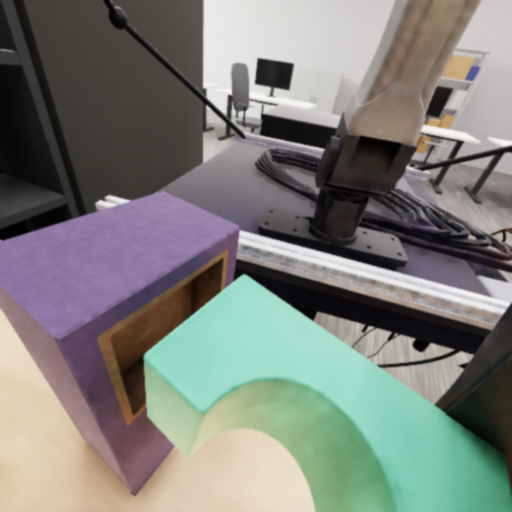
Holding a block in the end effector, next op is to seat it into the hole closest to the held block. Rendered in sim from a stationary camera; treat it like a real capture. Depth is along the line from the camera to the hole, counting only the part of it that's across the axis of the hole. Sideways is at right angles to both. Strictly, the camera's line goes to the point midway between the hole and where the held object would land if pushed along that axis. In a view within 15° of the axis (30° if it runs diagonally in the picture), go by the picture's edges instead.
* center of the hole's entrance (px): [180, 333]
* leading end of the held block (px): [195, 342]
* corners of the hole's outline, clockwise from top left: [109, 337], [223, 257], [216, 331], [133, 416]
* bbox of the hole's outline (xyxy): [109, 257, 223, 416]
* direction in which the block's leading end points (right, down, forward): [-0.80, -0.52, 0.30]
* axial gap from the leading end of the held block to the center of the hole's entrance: 8.5 mm
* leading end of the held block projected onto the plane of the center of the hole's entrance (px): [175, 327]
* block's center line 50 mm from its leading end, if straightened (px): [356, 457]
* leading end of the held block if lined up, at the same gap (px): [199, 347]

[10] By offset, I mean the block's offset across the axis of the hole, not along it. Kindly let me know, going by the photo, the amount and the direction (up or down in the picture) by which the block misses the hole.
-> Up, 0.6 mm

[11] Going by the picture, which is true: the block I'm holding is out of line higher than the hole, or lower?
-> higher

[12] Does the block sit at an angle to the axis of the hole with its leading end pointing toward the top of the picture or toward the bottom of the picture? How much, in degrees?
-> up, 5 degrees

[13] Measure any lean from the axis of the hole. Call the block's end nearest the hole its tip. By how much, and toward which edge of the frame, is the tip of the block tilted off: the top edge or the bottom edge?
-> 5° toward the top edge

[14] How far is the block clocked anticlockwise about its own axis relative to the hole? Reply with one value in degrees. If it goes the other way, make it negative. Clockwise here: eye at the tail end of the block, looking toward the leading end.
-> 1

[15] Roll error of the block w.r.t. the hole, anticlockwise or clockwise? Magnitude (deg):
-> anticlockwise, 1 degree

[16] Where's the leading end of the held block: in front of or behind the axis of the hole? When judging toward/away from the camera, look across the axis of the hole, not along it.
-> in front

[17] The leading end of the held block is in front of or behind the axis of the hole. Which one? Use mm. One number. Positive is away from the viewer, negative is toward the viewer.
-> -5.1

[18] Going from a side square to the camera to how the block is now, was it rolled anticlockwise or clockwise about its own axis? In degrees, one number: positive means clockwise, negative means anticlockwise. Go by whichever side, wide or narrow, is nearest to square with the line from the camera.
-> 25

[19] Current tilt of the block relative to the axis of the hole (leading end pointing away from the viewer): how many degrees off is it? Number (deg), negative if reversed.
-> -6
